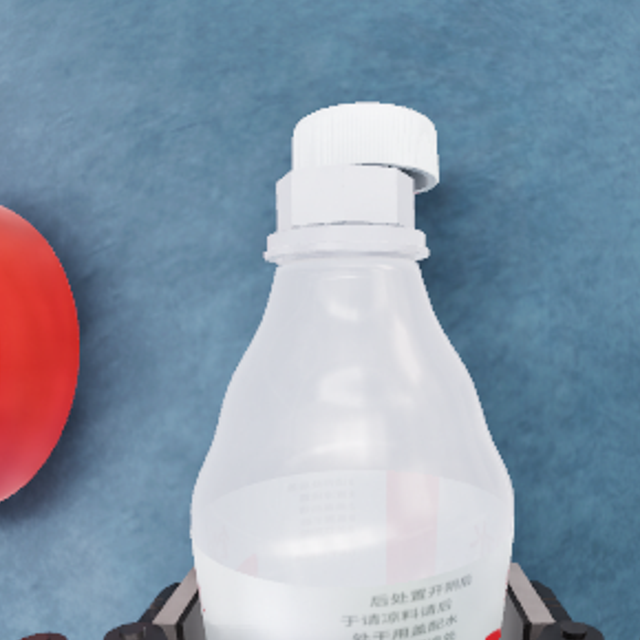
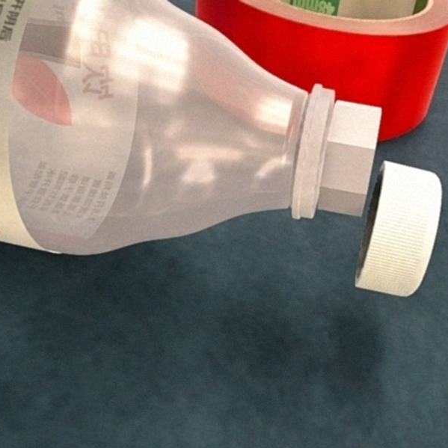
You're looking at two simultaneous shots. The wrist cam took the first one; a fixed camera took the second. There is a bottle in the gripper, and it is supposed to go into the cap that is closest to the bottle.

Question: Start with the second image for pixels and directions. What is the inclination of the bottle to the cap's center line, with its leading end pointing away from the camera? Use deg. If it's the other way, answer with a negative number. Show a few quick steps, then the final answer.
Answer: Leading end at (371, 162)
50 mm back along its center line: (165, 126)
If it were straight, that would be at (165, 115)
The difference has a component of 1.9 px away from the camera
At about 1.18 px/mm, that's 1.9 / 1.18 = 1.6 mm
Its back end leans asin(1.6 / 50) = 2° that way, so its leading end points toward the camera
Answer: -2
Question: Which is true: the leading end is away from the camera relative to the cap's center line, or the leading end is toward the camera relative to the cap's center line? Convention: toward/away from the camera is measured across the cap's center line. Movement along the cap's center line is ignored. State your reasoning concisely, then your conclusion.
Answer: The second image: leading end at (371, 162), cap at (369, 224)
The first image: leading end at (344, 178), cap at (365, 182)
Let g be the gap along the axis, d the offset away from the second image's camera, and s the offset downward in the second image
s ≈ -14.7 mm
In the second image it looks 2.7 mm out along the axis: 1.0 g + 0.07 d = 2.7
In the first image it looks -4.0 mm across the axis (right is positive): -0.82 d + 0.57 s = -4.0
Solving: g = 3.1 mm, d = -5.3 mm
Answer: toward
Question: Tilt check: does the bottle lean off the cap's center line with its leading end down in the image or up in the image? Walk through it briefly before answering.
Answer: Leading end at (371, 162)
50 mm back along its center line: (165, 126)
If it were straight, that would be at (165, 115)
The difference has a component of 10.0 px down in the image
At about 4.24 px/mm, that's 10.0 / 4.24 = 2.4 mm
Its back end leans asin(2.4 / 50) = 3° that way, so its leading end points up in the image
Answer: up
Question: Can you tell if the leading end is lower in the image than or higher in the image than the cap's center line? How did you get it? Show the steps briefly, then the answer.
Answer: Leading end at (371, 162), cap at (369, 224)
Gap along the axis ≈ 3.1 mm
Pushed straight in, it lands at (384, 165)
Its miss has a component of 60.8 px up in the image
Scale that way ≈ 4.15 px/mm
Offset = 60.8 / 4.15 = 14.7 mm
Answer: higher
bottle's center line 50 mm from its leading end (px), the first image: (349, 423)
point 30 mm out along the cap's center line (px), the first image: (367, 313)
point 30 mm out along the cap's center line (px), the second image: (251, 197)
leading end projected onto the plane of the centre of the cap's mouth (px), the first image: (344, 164)
